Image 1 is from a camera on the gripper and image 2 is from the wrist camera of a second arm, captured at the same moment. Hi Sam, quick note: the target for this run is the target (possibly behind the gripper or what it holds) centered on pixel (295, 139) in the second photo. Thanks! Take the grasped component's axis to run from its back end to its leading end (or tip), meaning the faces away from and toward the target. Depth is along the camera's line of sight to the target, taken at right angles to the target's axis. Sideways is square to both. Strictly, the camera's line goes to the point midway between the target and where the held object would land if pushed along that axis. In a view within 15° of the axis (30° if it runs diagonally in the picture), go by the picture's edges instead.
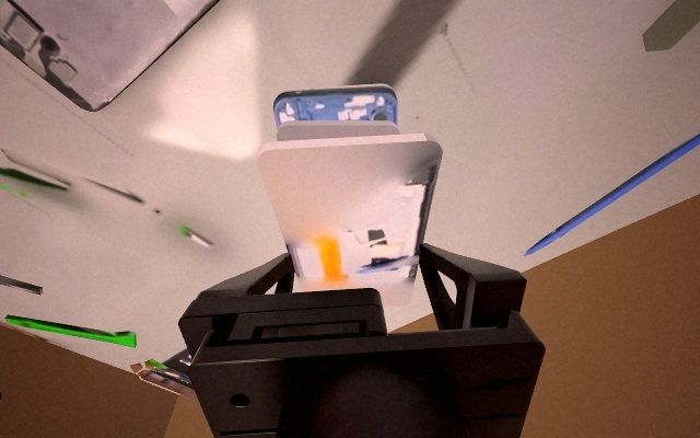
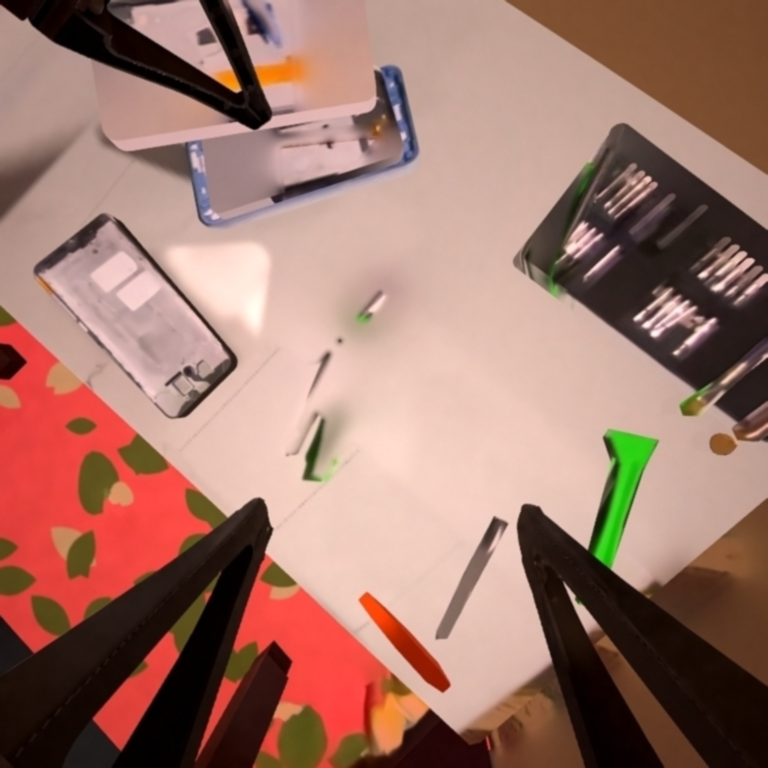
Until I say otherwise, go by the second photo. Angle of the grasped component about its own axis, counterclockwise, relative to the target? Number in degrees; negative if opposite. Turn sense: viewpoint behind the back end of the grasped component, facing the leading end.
-0.3
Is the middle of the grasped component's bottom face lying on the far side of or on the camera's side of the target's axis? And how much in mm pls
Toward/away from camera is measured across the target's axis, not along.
far side, 7.7 mm
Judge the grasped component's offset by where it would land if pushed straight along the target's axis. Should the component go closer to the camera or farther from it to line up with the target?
Closer
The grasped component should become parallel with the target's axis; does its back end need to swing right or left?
left
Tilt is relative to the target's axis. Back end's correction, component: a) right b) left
b
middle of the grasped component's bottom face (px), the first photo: [354, 244]
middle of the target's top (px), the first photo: [345, 216]
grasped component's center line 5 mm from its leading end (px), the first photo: [355, 251]
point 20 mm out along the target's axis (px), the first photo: [346, 235]
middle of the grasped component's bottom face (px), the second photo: [243, 66]
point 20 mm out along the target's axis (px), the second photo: [283, 109]
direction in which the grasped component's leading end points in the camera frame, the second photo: [-0.05, 0.07, 1.00]
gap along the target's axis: 41.7 mm
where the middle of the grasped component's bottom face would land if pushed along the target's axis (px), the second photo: [278, 137]
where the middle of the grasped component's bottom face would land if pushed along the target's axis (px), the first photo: [352, 203]
